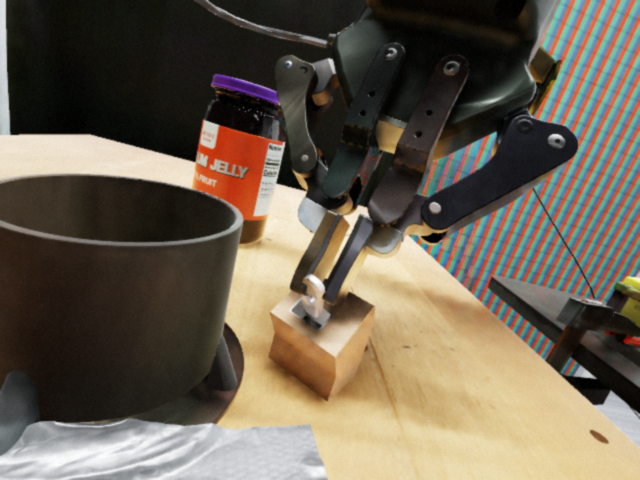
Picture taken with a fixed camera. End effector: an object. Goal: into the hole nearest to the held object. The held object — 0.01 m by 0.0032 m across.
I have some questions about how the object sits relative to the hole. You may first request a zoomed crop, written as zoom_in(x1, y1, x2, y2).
zoom_in(260, 250, 360, 350)
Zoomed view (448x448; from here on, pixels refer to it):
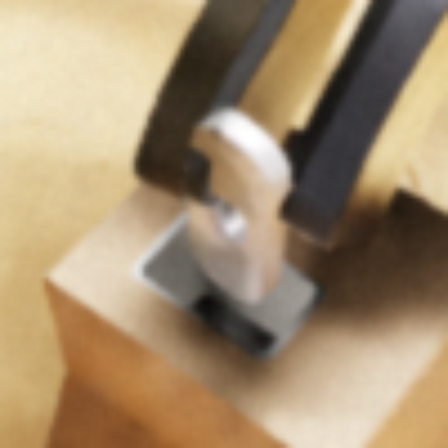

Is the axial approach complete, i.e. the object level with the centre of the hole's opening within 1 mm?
Yes

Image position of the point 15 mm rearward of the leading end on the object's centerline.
(238, 191)

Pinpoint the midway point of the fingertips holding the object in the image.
(255, 209)

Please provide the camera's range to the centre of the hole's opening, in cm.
14.8 cm

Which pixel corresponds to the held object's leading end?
(231, 278)

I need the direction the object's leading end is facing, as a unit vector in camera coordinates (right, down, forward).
[-0.06, 0.69, 0.72]

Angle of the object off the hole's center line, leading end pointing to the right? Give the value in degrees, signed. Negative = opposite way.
-6

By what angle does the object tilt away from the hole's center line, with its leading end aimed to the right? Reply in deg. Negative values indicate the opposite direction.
-6

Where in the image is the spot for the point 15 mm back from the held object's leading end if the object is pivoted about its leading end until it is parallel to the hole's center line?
(222, 184)

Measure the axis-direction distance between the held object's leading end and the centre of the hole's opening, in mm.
0.5

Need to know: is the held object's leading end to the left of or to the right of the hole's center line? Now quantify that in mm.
0.4 mm right

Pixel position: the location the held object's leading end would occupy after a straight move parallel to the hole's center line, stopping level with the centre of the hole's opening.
(232, 281)

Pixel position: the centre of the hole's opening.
(227, 280)
